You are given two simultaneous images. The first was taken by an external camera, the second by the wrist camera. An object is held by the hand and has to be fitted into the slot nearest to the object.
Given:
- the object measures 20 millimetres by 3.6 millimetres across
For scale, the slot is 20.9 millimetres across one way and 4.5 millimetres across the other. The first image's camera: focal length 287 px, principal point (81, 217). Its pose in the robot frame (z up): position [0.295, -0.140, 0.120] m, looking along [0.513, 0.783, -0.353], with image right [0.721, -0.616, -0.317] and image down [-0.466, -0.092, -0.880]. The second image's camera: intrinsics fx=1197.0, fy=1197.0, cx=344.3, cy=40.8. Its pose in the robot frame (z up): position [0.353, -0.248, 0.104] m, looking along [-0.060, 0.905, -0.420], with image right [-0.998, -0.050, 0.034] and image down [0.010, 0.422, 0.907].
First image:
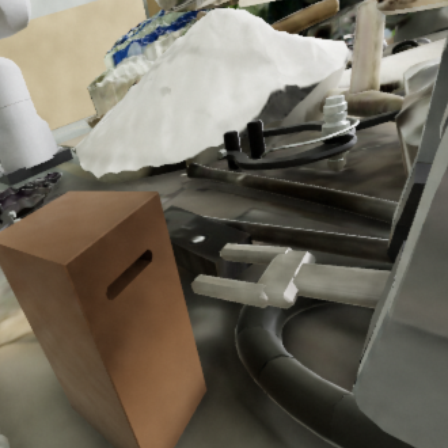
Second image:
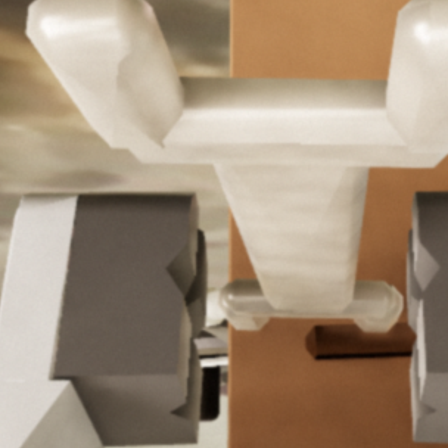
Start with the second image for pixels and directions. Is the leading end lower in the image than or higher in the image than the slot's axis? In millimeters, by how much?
0.7 mm lower
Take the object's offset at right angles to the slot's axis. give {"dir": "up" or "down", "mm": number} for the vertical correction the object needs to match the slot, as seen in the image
{"dir": "up", "mm": 0.7}
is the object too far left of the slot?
yes
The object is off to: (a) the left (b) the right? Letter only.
a
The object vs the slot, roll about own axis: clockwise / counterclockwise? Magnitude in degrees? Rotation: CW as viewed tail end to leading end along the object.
3 deg clockwise
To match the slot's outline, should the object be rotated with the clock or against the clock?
against
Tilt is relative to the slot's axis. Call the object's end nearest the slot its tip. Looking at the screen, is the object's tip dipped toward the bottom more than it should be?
No
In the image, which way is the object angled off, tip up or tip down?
Tip up
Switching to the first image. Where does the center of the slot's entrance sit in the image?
(131, 273)
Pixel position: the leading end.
(208, 266)
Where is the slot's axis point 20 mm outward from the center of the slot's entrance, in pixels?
(199, 292)
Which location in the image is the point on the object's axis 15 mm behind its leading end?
(278, 275)
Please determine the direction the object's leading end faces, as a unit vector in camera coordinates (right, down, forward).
[-0.61, 0.01, 0.79]
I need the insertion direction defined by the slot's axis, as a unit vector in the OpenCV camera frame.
[-0.65, -0.07, 0.76]
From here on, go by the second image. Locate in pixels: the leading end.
(312, 316)
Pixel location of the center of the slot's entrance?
(384, 340)
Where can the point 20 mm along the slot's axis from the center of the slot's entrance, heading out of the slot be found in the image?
(390, 307)
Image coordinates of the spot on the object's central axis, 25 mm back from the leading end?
(308, 286)
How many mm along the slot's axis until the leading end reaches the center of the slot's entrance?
17.9 mm
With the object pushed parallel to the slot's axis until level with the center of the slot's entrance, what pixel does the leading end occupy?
(314, 345)
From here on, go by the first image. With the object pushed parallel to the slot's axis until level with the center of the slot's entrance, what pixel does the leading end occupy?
(149, 254)
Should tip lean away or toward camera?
toward
